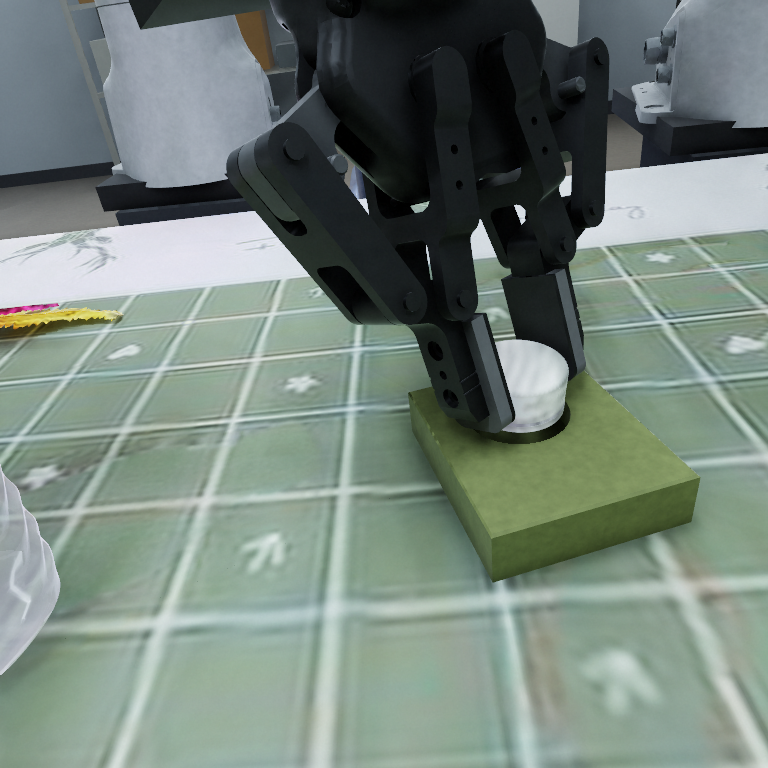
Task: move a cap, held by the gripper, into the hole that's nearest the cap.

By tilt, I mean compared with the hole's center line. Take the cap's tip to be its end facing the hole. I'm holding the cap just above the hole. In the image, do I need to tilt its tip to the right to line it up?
Yes
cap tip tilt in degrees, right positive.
-4
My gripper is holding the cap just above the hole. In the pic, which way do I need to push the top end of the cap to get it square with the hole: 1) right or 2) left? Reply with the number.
2
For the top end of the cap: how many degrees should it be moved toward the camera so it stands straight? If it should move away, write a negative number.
-4°
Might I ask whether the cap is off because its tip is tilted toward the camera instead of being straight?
No
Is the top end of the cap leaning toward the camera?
Yes
